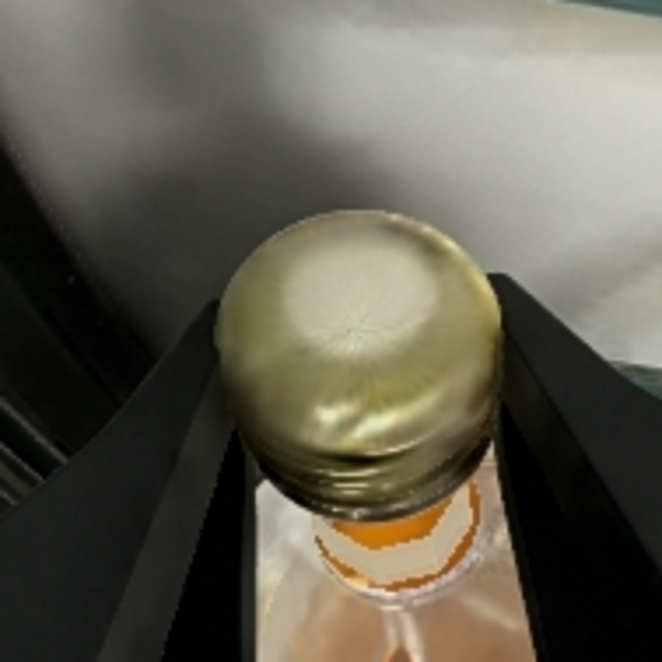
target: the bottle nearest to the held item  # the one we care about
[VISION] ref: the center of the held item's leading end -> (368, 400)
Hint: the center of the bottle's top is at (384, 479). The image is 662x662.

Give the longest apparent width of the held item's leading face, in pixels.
259 px
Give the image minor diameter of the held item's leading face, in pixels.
236 px
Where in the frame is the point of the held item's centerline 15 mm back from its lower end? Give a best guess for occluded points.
(363, 345)
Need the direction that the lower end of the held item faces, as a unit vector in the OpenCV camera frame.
[0.01, 0.64, 0.77]
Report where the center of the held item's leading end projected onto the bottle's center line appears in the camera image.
(351, 383)
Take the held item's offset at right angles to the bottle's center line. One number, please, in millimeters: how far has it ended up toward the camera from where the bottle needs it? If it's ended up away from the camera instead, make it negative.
+2.6 mm
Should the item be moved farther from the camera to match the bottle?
Yes
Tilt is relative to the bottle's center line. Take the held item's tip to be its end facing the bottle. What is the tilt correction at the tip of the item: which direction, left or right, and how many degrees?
Right, 4.3°
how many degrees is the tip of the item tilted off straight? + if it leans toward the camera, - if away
-4.2°
